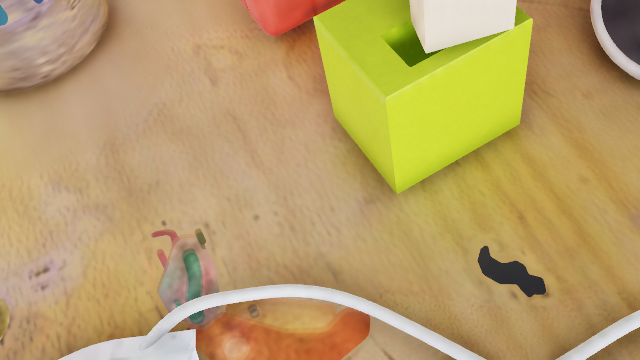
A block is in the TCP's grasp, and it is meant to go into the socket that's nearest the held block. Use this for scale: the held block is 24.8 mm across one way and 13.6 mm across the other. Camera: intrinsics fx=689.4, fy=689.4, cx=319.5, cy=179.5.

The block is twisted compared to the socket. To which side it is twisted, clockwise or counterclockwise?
Clockwise

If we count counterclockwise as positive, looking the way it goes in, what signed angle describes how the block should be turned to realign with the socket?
17°

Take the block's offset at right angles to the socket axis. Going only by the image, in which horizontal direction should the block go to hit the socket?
Leftward

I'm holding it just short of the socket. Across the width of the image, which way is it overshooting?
To the right.

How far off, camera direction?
1.1 mm too far from the camera.

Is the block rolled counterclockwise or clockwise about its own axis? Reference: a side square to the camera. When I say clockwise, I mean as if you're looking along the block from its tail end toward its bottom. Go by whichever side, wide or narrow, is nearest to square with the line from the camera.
counterclockwise
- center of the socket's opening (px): x=434, y=29
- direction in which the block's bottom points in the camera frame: [0.16, 0.54, 0.83]
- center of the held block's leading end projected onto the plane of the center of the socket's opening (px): x=461, y=25
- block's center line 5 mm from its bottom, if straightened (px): x=461, y=10
